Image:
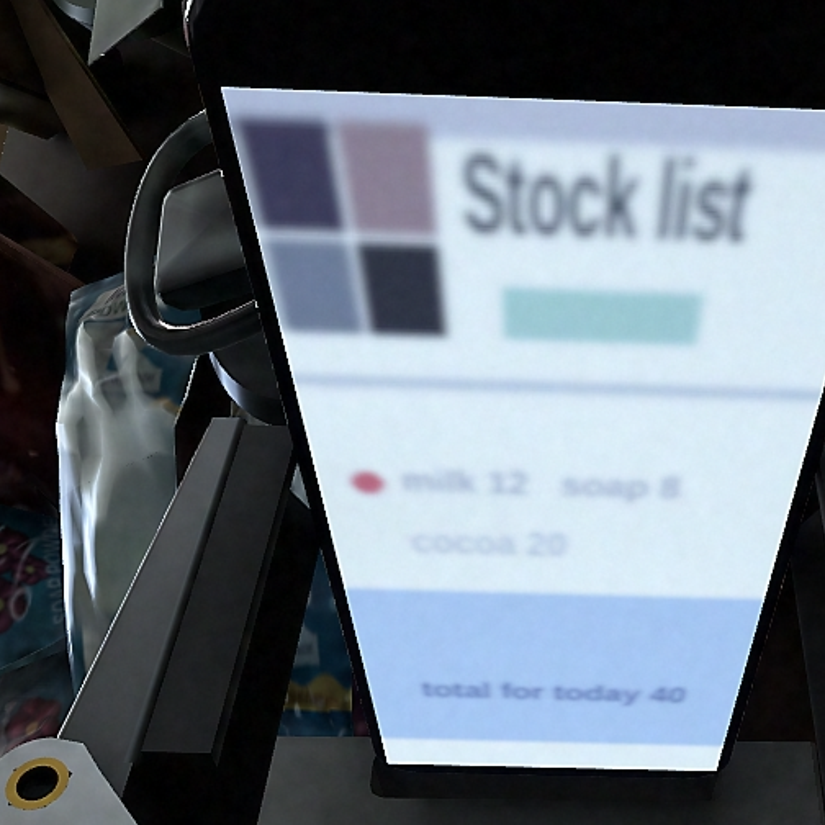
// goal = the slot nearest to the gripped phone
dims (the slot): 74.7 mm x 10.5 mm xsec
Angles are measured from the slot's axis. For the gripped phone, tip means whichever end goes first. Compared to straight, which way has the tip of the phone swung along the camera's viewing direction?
Toward the camera
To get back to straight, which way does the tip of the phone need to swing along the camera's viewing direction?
Away from the camera
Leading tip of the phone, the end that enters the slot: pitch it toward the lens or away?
Away
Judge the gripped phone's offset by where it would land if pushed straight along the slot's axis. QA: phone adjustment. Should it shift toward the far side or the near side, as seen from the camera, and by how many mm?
Near side, 1.9 mm
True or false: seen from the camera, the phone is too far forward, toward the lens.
False
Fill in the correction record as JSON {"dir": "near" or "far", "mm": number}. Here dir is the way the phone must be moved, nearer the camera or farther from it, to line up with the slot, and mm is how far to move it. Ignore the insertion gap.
{"dir": "near", "mm": 1.9}
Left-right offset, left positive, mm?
-1.1 mm
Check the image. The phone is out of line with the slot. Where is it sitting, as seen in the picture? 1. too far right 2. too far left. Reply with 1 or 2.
1
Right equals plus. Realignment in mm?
-1.1 mm
